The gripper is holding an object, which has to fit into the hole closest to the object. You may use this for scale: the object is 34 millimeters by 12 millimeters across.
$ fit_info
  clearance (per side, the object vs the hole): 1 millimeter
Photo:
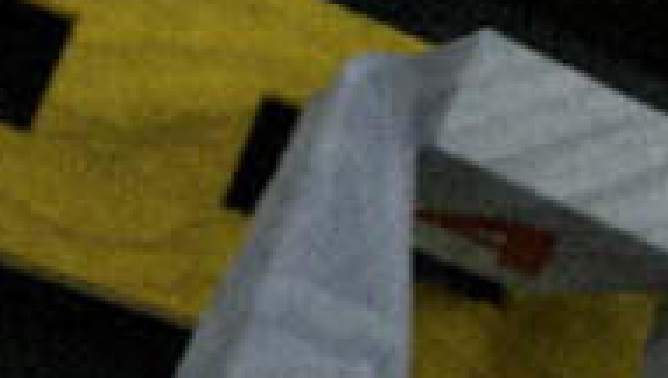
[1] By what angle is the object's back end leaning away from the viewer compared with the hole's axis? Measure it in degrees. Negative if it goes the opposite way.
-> 0.4
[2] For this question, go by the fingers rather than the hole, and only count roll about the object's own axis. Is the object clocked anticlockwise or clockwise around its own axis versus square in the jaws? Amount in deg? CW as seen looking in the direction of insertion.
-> Clockwise, 0.4 degrees
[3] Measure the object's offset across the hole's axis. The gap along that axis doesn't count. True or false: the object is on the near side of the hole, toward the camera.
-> False
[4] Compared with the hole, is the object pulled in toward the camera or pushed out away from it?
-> Pushed out
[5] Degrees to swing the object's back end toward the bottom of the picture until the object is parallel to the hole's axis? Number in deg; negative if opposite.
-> -0.9
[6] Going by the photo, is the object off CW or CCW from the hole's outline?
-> It's off 1.9° CW.
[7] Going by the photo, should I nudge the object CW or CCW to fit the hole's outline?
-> Nudge it 1.9° CCW.
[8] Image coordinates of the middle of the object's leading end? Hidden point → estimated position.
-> (421, 196)
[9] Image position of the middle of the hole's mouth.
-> (386, 203)
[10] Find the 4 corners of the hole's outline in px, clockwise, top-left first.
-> (264, 90), (540, 200), (503, 312), (220, 206)
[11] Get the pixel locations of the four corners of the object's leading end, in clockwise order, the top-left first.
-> (308, 90), (563, 204), (529, 297), (268, 187)
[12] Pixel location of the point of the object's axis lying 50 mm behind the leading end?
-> (596, 167)
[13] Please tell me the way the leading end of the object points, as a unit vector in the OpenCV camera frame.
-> [-0.46, 0.11, 0.88]
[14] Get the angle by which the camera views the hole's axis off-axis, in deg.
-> 17.5 degrees
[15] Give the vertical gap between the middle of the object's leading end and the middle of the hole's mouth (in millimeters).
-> 4.3 mm
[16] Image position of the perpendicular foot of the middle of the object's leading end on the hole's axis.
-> (397, 201)
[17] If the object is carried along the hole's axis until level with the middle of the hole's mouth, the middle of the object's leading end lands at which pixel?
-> (410, 198)
